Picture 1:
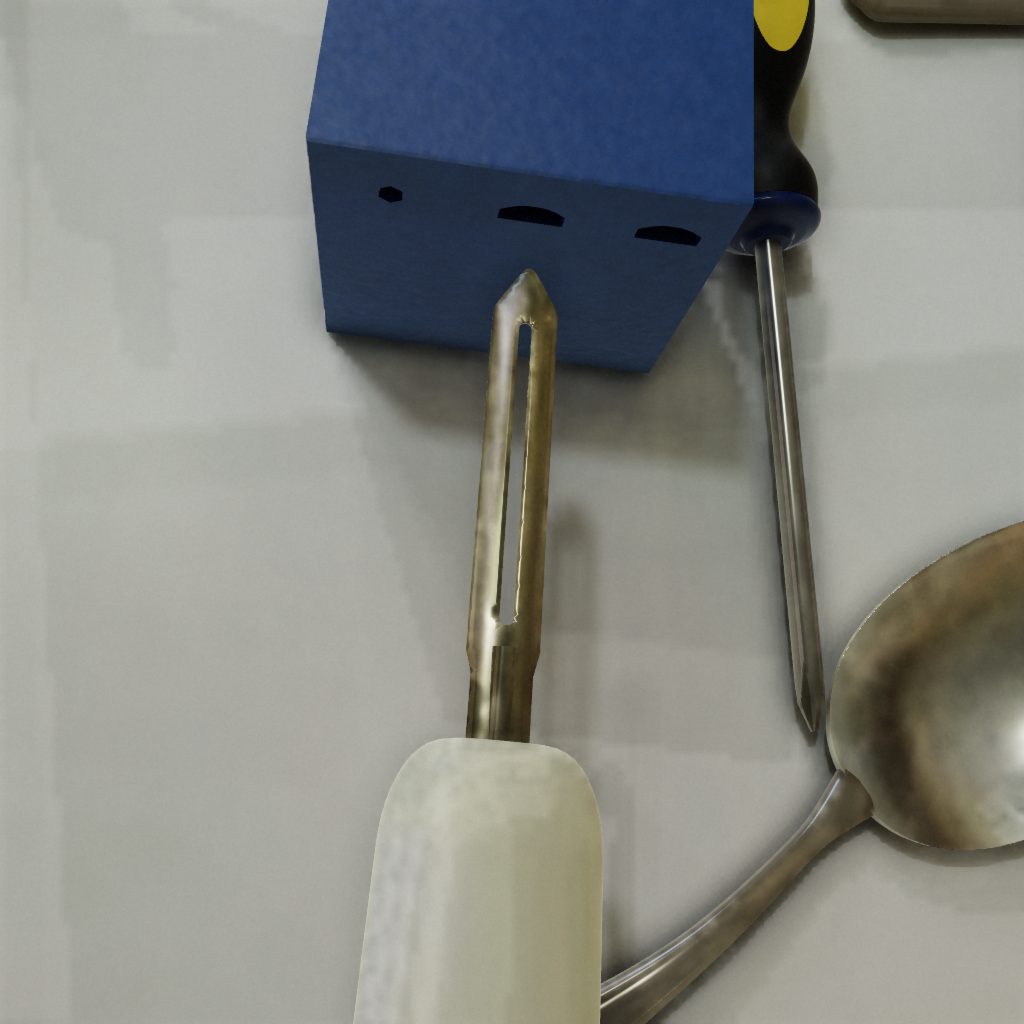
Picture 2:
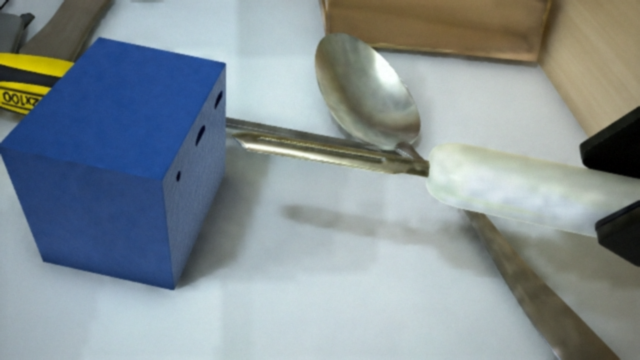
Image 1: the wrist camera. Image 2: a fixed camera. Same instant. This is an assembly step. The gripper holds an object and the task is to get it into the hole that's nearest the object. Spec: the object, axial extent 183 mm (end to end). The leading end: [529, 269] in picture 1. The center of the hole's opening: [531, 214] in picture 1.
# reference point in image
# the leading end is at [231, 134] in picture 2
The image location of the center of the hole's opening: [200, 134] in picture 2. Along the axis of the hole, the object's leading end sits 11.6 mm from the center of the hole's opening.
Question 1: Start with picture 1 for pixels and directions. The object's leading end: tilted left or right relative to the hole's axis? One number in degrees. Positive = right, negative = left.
0

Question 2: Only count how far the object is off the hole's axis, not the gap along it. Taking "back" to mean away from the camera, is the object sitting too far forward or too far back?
too far forward

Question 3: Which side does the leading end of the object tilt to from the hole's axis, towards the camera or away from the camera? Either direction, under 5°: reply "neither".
neither
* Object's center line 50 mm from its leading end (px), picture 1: [505, 591]
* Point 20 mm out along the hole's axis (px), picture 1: [522, 328]
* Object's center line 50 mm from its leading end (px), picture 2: [370, 162]
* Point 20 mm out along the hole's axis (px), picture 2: [254, 145]
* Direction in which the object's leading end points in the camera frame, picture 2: [-0.98, -0.20, 0.03]
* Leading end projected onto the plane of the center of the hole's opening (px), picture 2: [200, 128]
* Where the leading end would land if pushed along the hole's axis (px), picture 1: [534, 204]

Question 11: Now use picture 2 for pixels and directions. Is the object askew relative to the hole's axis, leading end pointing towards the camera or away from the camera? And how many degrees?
0°

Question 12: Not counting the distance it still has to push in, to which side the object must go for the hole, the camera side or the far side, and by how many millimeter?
To the far side, 1.9 mm.

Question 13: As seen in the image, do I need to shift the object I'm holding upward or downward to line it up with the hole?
downward
